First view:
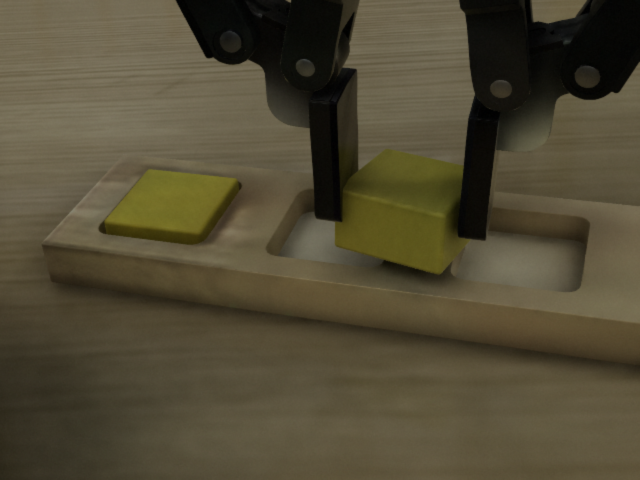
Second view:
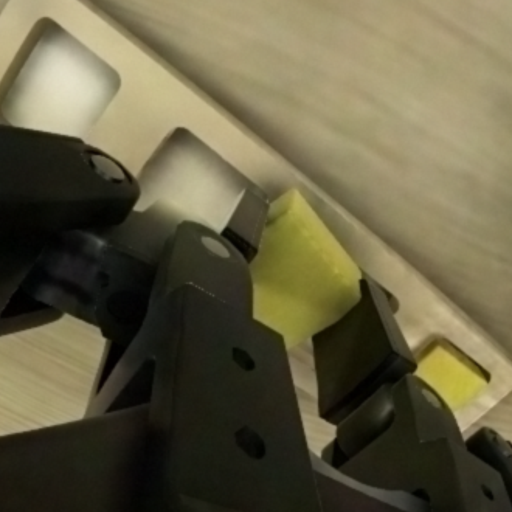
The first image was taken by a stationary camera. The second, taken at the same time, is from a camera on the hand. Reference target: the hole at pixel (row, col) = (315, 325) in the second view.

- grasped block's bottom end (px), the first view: [409, 237]
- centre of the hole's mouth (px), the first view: [338, 225]
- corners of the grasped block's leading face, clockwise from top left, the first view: [332, 247], [382, 202], [483, 227], [440, 277]
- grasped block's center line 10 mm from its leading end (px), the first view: [411, 204]
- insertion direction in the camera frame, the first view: [0.06, 0.83, 0.56]
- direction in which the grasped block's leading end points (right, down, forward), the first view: [-0.01, 0.88, 0.48]
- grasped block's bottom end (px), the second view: [284, 260]
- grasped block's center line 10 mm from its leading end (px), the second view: [281, 277]
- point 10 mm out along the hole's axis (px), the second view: [328, 333]
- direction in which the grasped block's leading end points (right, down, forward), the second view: [0.05, -0.36, 0.93]
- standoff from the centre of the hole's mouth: 3.8 mm
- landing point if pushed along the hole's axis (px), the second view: [284, 254]
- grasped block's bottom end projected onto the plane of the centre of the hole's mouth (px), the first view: [409, 249]
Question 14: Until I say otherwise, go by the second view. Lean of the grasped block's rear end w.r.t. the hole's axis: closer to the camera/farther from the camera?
farther
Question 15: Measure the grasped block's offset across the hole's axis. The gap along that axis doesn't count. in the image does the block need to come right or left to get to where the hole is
right
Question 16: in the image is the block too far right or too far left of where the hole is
too far left
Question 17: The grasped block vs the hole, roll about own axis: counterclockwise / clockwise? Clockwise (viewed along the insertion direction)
clockwise
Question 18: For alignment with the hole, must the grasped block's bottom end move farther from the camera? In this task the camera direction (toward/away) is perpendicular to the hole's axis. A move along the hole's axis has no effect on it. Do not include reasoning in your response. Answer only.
yes
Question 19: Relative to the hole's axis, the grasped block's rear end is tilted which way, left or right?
left
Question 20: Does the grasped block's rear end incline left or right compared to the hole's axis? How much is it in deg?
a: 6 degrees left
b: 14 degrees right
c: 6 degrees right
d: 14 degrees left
a
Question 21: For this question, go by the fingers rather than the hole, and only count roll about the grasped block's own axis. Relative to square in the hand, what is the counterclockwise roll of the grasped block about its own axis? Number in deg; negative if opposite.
-14
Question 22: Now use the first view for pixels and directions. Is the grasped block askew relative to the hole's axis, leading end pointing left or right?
left
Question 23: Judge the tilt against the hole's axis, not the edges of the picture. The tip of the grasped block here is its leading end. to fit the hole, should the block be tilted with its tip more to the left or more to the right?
right
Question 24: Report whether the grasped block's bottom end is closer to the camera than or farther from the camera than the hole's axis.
closer
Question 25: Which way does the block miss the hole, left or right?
right
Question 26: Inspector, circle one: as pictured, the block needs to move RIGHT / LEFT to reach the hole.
Left
